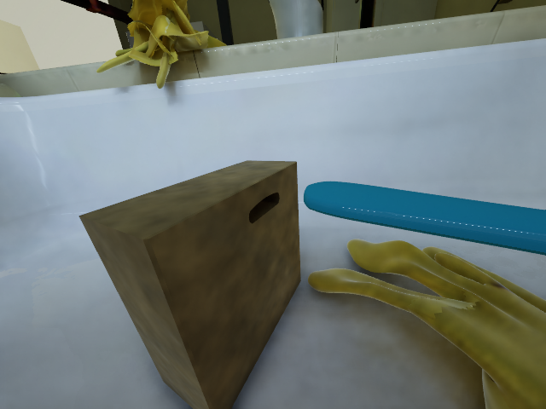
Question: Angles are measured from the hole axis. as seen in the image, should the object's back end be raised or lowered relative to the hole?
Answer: it should be raised.
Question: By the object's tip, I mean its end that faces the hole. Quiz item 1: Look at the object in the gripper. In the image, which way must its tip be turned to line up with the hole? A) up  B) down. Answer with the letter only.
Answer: B
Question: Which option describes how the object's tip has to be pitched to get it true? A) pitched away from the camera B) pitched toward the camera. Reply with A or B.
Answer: B
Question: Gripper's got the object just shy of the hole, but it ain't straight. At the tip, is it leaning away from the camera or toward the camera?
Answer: Away
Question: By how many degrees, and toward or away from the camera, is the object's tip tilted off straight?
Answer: 8 degrees, away from the camera.
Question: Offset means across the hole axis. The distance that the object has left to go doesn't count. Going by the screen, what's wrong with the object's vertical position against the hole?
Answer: It's high
